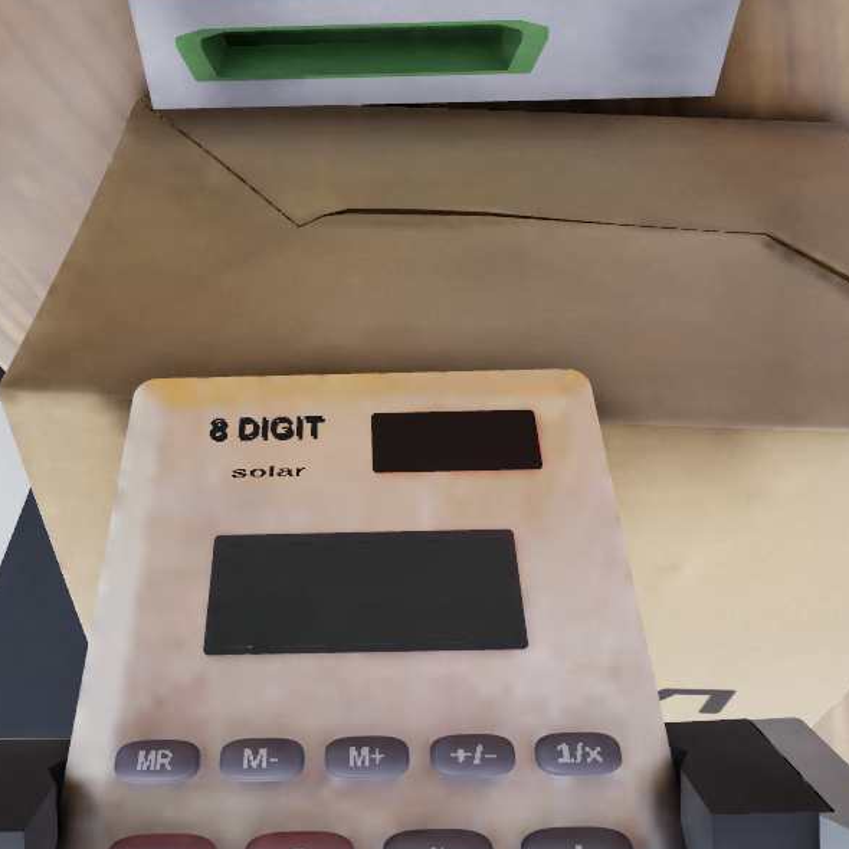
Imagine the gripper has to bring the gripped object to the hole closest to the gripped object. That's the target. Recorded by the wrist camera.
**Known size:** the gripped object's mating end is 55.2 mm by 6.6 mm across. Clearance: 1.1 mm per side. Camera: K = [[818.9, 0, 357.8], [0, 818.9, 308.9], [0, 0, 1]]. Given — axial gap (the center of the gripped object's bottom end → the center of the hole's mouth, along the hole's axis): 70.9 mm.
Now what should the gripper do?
Tilt the gripped object's rear end 3 degrees to the left and 10 degrees nearer to the camera, pivoting on its leading end. Move the gripped object 2 mm to the left and 10 mm nearer to the camera. Then guide it straight in.
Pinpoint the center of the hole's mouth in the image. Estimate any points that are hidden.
[360, 51]
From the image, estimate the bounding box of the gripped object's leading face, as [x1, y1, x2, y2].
[143, 364, 585, 396]
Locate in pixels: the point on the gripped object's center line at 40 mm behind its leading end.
[367, 740]
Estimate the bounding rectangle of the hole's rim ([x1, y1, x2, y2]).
[207, 24, 522, 77]
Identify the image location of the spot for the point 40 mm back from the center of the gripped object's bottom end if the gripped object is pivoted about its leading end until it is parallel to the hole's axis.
[350, 716]
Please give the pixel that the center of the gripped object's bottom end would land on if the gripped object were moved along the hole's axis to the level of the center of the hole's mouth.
[370, 102]
